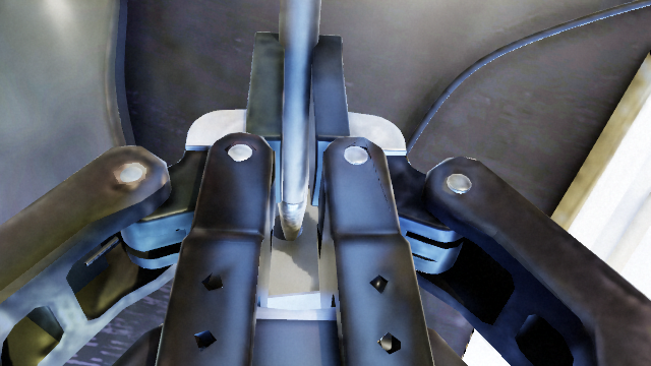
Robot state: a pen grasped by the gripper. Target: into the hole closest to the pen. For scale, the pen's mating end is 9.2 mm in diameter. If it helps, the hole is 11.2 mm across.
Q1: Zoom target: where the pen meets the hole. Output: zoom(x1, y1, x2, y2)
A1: zoom(230, 160, 350, 280)
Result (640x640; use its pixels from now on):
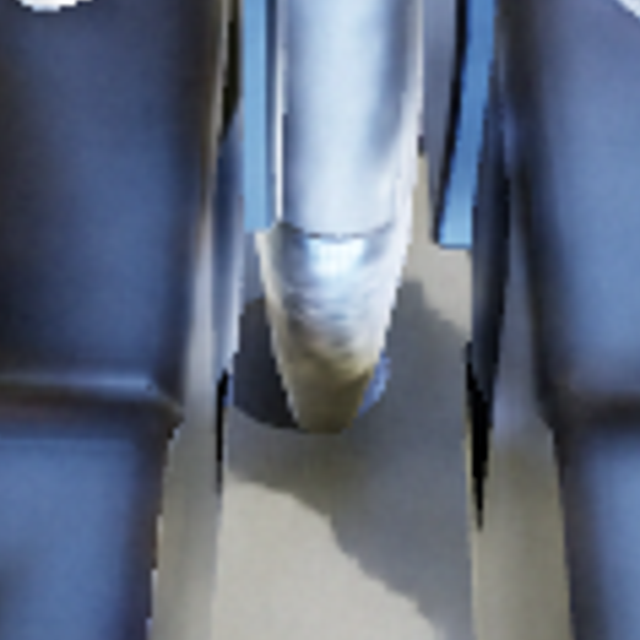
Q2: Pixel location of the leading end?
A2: (325, 410)
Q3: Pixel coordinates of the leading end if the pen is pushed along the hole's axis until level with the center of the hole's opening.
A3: (324, 415)
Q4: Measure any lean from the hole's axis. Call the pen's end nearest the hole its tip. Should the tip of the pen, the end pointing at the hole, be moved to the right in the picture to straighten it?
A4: No
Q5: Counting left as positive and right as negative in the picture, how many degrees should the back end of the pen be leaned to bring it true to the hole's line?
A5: -5°
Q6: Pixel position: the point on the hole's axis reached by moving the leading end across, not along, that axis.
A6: (299, 354)
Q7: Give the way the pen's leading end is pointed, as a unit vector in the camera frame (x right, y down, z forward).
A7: [-0.07, 0.68, 0.73]
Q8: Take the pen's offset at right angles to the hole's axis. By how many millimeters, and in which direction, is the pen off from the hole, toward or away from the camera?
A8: 4.0 mm toward the camera
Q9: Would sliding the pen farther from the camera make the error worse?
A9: No
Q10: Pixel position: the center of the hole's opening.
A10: (299, 360)
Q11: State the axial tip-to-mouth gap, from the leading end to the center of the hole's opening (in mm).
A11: 0.5 mm
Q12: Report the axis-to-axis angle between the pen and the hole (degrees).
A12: 5°
